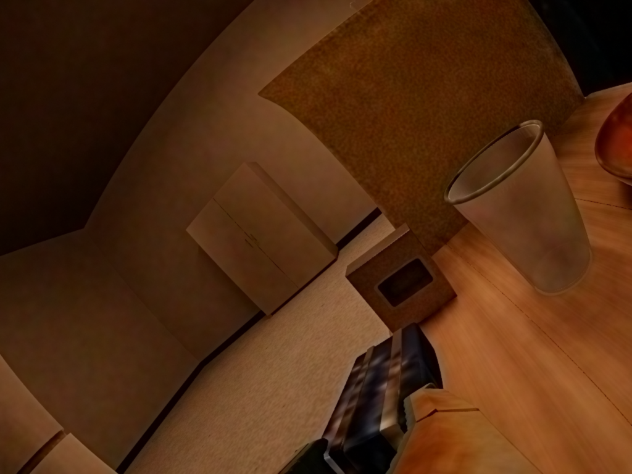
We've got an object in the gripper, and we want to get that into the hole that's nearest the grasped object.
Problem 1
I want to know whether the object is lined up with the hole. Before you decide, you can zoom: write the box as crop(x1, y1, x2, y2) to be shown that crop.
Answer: crop(170, 114, 530, 474)
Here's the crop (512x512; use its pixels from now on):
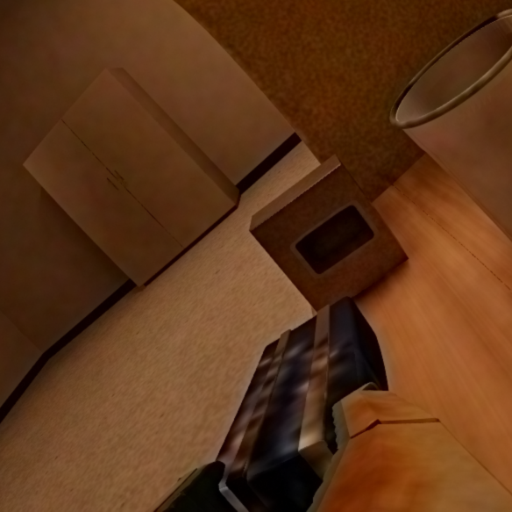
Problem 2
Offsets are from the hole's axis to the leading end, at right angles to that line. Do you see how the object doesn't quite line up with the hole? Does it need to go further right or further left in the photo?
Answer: It needs to go further right.
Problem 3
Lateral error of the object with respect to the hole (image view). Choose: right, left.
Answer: Left
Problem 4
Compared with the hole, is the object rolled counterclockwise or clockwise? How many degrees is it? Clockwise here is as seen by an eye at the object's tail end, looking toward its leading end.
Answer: Clockwise, 1°
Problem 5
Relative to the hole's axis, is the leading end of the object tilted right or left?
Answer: Right
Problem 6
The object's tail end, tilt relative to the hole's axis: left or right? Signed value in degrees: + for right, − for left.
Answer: -2
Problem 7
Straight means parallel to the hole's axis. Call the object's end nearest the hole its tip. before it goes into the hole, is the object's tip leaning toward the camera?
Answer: no
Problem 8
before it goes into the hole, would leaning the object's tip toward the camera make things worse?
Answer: no
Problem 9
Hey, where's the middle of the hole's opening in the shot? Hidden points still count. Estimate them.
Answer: (334, 240)
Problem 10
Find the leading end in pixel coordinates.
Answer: (320, 342)
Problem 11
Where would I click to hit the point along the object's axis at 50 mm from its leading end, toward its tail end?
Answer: (317, 378)
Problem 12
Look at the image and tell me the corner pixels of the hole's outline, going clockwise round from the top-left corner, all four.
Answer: (293, 244), (351, 202), (376, 235), (318, 275)
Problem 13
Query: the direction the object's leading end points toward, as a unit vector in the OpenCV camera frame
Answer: [0.26, 0.02, 0.97]
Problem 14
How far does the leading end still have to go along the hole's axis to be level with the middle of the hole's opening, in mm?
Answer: 138.7 mm
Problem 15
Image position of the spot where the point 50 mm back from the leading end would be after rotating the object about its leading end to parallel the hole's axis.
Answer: (325, 402)
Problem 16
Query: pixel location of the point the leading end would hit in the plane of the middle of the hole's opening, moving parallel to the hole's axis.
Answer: (309, 245)
